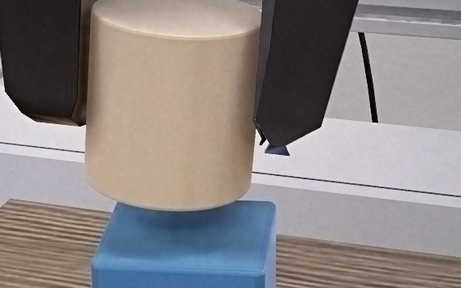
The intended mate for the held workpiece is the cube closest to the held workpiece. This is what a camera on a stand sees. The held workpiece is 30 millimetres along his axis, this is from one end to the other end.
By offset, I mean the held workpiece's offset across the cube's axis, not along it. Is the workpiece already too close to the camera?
No
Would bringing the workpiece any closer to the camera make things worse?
No
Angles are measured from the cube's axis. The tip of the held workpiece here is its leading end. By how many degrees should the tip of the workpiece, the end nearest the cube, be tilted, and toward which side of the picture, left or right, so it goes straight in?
5° to the right
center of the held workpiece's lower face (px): (167, 178)
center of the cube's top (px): (186, 229)
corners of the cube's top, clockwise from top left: (118, 193), (277, 199), (264, 270), (86, 263)
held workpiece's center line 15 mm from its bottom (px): (173, 96)
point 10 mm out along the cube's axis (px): (185, 176)
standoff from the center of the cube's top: 9.1 mm
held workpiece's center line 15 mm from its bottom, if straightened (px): (164, 96)
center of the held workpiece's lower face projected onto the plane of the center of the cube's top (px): (168, 226)
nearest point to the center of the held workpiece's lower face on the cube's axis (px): (185, 181)
